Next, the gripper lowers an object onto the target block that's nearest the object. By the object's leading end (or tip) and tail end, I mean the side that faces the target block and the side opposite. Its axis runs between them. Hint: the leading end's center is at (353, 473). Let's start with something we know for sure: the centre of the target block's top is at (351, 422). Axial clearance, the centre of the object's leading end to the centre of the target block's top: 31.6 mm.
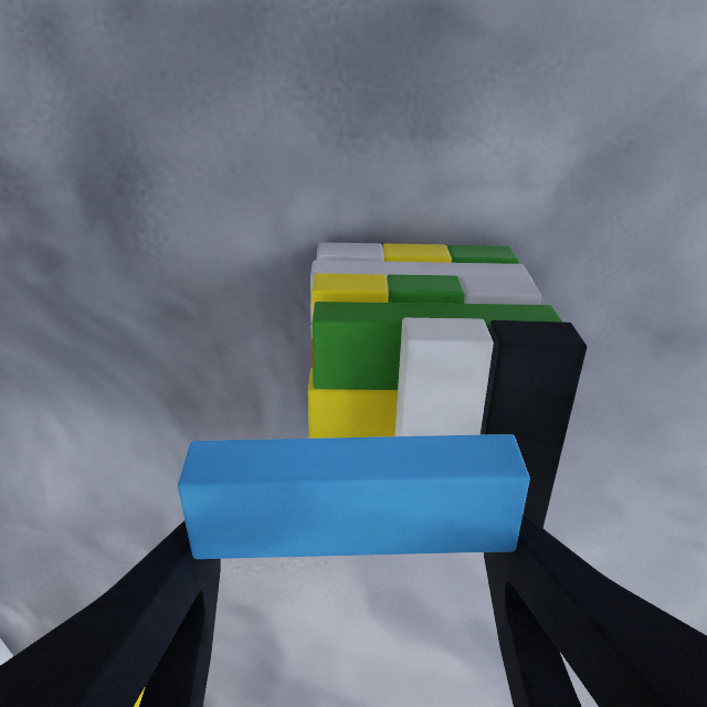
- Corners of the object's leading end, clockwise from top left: (189, 439), (514, 432), (502, 505), (204, 512)
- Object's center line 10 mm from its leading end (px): (354, 520)
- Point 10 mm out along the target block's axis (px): (352, 451)
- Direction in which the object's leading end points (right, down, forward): [-0.02, -0.55, 0.84]
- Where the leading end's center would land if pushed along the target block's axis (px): (352, 374)
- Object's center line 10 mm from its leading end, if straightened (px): (353, 517)

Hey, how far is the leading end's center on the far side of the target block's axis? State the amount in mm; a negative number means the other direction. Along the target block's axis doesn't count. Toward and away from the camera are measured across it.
-12

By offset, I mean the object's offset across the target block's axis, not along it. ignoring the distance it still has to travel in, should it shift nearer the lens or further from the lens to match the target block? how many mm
further from the lens, 12 mm

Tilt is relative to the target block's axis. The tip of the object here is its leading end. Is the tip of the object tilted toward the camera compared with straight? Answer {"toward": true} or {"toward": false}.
{"toward": true}

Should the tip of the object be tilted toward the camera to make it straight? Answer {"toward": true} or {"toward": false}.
{"toward": false}

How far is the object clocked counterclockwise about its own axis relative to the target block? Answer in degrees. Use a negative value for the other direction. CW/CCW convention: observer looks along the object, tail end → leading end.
1

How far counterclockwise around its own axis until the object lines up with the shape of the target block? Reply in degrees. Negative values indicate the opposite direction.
-1
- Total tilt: 4°
